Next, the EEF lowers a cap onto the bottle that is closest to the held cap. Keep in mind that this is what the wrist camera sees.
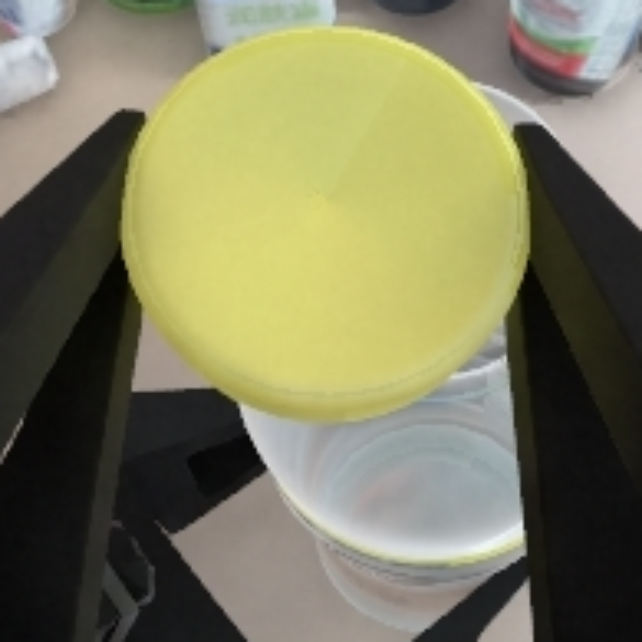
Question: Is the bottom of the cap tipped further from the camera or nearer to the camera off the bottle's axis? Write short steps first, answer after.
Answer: If it were straight, the cap would be seen about 29° from end-on
It's seen about 14° from end-on
Its top leans 29 - 14 = 15° nearer to the camera, so its bottom points further from the camera
Final answer: further
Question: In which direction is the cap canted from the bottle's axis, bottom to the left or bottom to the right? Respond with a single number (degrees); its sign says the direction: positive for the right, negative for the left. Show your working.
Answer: Bottom at (325, 246)
10 mm back along its center line: (325, 223)
If it were straight, that would be at (316, 203)
The difference has a component of 8.0 px to the right
At about 9.46 px/mm, that's 8.0 / 9.46 = 0.8 mm
Its top leans asin(0.8 / 10) = 5° that way, so its bottom points to the left
Final answer: -5
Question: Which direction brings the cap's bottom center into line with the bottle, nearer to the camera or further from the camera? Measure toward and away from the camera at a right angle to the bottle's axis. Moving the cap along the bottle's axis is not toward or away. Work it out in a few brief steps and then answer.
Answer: Bottom at (325, 246), bottle at (433, 184)
Gap along the axis ≈ 11.1 mm
Pushed straight on, it lands at (333, 287)
Its miss has a component of 91.8 px nearer to the camera
Scale that way ≈ 6.71 px/mm
Offset = 91.8 / 6.71 = 13.7 mm
Final answer: further
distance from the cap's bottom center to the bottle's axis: 19.5 mm
